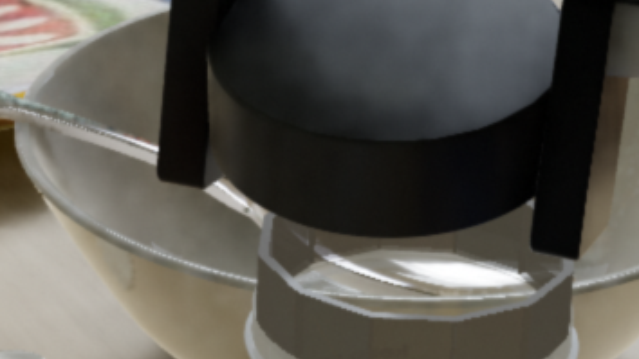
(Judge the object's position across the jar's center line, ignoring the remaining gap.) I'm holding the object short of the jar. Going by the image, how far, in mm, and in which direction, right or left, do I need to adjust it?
4 mm, right
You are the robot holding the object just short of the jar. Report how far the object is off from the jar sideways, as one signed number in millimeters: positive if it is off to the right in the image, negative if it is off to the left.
-4 mm
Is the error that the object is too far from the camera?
Yes
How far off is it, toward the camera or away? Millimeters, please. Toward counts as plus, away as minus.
-8 mm
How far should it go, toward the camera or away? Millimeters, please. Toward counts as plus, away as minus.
+8 mm
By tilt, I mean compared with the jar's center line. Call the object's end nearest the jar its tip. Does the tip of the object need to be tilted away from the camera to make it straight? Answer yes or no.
no
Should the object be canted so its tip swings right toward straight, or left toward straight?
Left
